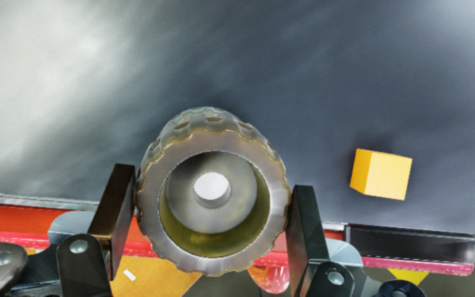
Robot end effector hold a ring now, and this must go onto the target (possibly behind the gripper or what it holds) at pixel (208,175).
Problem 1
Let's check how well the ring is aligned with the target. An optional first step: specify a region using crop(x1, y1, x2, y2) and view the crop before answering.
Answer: crop(100, 80, 300, 280)
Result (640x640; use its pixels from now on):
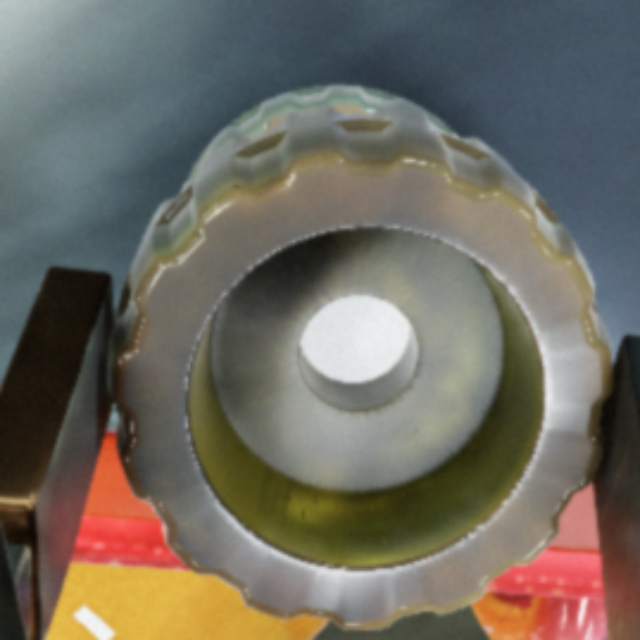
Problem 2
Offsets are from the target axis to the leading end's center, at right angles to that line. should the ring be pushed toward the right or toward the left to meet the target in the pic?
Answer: toward the left
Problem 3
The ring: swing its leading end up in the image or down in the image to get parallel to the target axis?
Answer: Down
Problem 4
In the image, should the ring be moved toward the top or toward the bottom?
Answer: Top
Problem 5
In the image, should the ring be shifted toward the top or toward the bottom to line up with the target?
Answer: Toward the top
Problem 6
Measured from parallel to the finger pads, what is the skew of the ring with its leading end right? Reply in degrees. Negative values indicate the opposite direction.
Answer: -3
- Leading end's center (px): (353, 327)
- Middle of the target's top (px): (348, 306)
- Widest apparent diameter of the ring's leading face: 450 px
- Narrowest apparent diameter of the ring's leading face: 430 px
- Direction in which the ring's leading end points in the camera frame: [-0.11, -0.19, 0.97]
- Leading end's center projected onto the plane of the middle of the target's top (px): (352, 322)
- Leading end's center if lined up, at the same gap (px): (349, 310)
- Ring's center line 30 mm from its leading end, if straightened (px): (368, 377)
